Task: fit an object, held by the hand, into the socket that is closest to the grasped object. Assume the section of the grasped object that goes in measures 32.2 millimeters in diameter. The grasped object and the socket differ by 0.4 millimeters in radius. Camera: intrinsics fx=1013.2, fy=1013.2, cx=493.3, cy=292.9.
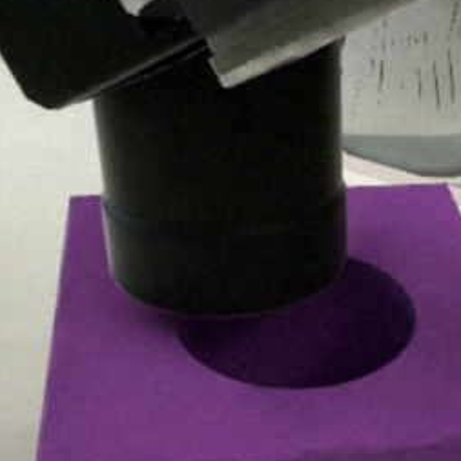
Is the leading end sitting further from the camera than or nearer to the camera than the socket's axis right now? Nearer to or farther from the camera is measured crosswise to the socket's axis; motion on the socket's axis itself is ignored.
further
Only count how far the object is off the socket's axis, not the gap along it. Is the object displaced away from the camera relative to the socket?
Yes
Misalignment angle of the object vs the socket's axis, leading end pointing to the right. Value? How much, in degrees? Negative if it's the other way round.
2
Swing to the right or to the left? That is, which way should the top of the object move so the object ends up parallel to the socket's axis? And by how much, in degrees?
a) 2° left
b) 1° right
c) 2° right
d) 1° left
c
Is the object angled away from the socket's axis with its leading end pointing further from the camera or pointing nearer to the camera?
nearer
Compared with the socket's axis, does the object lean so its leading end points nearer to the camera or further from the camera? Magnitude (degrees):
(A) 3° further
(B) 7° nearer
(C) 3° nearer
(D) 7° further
B
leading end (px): [232, 269]
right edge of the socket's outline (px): [416, 309]
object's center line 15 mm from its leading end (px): [225, 167]
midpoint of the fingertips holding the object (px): [98, 7]
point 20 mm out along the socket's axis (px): [298, 184]
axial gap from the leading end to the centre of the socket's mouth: 3.2 mm
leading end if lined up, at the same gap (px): [298, 293]
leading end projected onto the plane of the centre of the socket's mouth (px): [233, 288]
